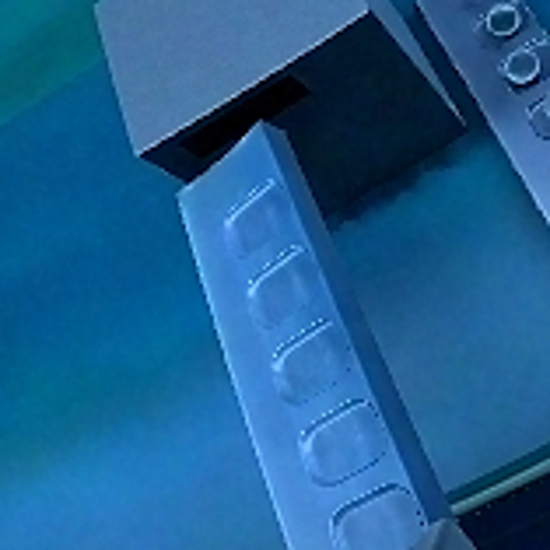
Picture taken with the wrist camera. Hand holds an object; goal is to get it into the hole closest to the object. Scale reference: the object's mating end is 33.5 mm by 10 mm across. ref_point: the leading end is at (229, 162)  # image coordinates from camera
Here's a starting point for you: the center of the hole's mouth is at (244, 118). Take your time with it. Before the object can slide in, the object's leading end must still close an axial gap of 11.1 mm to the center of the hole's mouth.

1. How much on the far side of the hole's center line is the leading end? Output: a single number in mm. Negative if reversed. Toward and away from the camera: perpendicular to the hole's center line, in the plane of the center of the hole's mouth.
0
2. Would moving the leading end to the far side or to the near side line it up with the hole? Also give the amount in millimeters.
0 mm
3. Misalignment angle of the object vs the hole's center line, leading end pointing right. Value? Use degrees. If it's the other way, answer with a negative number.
0.6
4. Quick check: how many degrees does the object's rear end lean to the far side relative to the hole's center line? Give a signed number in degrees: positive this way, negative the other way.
-7.9
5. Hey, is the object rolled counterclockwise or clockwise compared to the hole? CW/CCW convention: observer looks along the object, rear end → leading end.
Counterclockwise
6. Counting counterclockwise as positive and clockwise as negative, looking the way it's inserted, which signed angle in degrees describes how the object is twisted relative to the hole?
13.0°
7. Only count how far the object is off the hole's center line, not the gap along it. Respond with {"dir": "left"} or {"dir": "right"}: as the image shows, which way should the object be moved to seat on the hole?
{"dir": "right"}
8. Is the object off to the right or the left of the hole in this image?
The left
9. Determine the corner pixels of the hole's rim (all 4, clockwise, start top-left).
(175, 143), (290, 73), (311, 92), (201, 158)
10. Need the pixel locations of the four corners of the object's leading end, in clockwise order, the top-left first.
(174, 193), (259, 118), (285, 130), (201, 202)
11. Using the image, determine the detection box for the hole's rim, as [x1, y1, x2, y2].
[175, 73, 311, 158]
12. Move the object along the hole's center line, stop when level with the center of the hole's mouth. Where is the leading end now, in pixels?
(216, 129)
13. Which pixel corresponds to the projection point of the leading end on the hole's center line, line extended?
(257, 151)
